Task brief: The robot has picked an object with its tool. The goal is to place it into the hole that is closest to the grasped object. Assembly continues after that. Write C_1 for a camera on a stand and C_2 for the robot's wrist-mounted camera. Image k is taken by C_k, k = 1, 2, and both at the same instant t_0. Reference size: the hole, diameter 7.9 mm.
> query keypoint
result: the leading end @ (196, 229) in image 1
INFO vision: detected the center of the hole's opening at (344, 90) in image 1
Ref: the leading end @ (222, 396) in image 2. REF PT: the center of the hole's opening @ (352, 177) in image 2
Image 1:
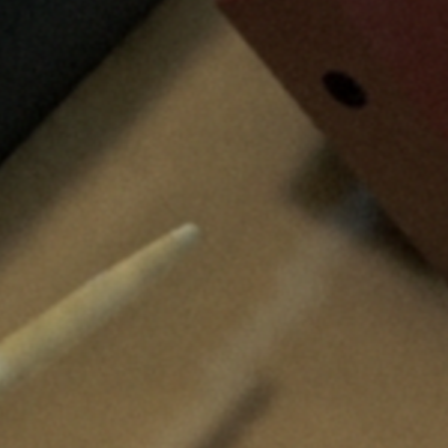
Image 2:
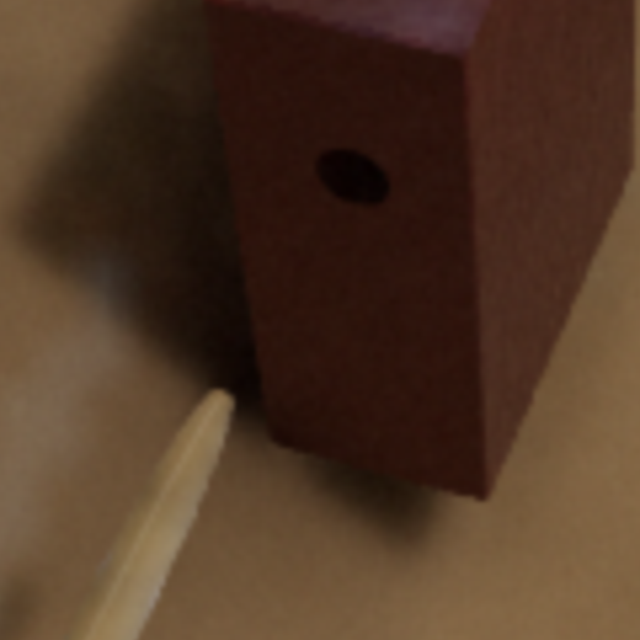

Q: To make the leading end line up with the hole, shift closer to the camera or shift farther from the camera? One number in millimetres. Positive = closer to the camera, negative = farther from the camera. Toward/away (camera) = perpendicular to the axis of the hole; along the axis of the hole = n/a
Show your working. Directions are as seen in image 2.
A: Image 2: leading end at (222, 396), hole at (352, 177)
Image 1: leading end at (196, 229), hole at (344, 90)
Let g be the gap along the axis, d the offset away from image 2's camera, and s the offset to the right in image 2
s ≈ -1.7 mm
In image 2 it looks 23.5 mm out along the axis: 0.8 g + 0.61 d = 23.5
In image 1 it looks -3.9 mm across the axis (right is positive): 0.69 d + 0.73 s = -3.9
Solving: g = 32.3 mm, d = -3.9 mm
Final answer: -3.9
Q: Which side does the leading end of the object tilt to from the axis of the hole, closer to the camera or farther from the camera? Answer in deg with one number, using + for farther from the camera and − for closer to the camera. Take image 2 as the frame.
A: 16
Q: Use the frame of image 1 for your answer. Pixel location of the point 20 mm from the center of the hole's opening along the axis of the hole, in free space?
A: (268, 185)
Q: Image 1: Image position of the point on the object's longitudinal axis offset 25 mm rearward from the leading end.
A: (53, 333)
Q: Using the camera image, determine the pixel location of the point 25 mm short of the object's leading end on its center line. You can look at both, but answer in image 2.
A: (135, 567)
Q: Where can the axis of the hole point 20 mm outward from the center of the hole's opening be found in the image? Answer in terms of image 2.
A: (278, 326)
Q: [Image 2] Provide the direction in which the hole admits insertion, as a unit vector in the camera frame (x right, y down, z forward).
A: [0.40, -0.78, 0.48]
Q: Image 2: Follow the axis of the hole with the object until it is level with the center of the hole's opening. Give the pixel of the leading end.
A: (348, 148)
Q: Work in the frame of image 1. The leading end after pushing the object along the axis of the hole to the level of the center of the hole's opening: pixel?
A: (327, 70)
